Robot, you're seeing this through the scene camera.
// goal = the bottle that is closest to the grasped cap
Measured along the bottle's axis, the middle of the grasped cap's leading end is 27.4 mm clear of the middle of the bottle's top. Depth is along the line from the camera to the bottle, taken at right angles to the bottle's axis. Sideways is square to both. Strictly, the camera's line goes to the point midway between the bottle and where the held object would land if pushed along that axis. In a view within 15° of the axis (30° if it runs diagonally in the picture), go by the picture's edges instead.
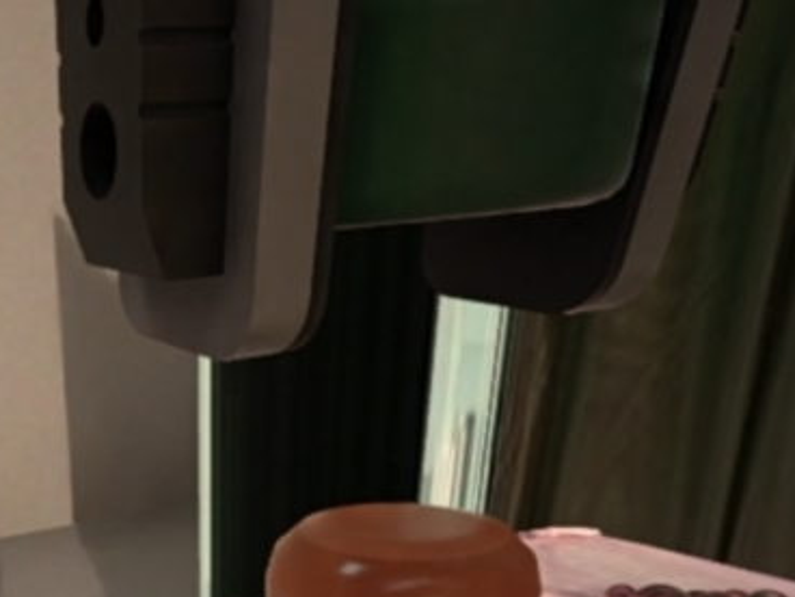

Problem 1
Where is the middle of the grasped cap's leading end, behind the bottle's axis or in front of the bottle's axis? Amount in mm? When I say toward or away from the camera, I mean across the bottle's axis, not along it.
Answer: In front, 2 mm
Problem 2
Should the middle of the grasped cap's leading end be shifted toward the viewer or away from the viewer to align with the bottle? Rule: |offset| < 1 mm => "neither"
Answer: Away
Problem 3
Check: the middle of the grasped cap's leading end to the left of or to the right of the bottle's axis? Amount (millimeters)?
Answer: Left, 2 mm
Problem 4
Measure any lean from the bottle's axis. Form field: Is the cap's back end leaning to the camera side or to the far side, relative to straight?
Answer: The back end leans 3° to the camera side.
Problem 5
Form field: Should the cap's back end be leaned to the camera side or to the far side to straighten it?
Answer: The back end should be leaned 3° to the far side.
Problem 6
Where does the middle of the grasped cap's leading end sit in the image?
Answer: [409, 221]
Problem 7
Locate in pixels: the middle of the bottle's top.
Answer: [401, 521]
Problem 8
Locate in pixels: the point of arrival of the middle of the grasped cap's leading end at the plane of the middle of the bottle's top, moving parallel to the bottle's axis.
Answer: [385, 525]
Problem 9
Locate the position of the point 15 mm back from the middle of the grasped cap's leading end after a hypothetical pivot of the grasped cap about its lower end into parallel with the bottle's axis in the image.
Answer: [425, 14]
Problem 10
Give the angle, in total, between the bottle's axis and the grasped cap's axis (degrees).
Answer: 4°
